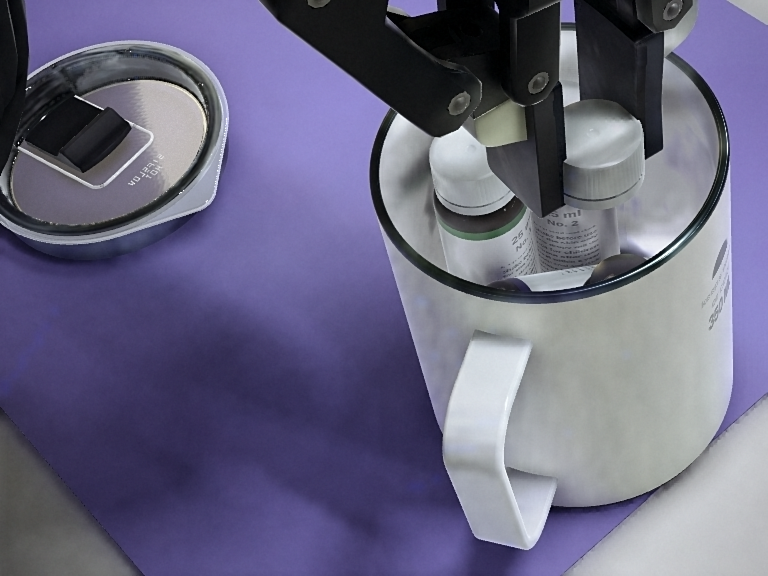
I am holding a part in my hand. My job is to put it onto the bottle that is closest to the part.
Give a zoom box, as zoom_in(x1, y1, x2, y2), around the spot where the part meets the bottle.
zoom_in(460, 60, 730, 330)
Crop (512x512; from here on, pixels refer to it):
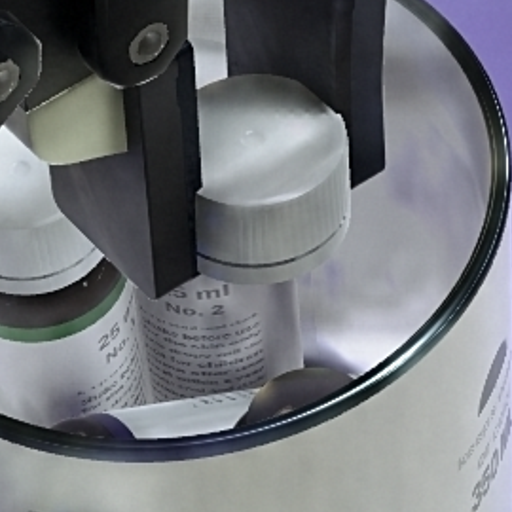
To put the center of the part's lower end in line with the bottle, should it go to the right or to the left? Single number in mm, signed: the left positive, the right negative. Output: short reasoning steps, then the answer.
Lower end at x=256, y=217, bottle at x=311, y=419
Gap along the axis ≈ 32.8 mm
Pushed straight on, it lands at x=275, y=384
Its miss has a component of 31.5 px to the left
Scale that way ≈ 8.13 px/mm
Offset = 31.5 / 8.13 = 3.9 mm
=> -3.9
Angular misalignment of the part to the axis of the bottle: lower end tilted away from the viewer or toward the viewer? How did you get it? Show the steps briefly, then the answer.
If it were straight, the part would be seen about 40° from end-on
It's seen about 42° from end-on
Its back end leans 42 - 40 = 2° away from the viewer, so its lower end points toward the viewer
=> toward
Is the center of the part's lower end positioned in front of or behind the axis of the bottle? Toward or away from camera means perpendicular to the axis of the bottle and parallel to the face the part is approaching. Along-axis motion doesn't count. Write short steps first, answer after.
Lower end at x=256, y=217, bottle at x=311, y=419
Gap along the axis ≈ 32.8 mm
Pushed straight on, it lands at x=275, y=384
Its miss has a component of 38.2 px away from the viewer
Scale that way ≈ 6.49 px/mm
Offset = 38.2 / 6.49 = 5.9 mm
=> behind
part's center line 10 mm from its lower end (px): x=253, y=158
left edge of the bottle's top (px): x=245, y=426
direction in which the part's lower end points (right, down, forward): [0.12, 0.62, 0.77]
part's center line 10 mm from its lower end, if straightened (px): x=249, y=161
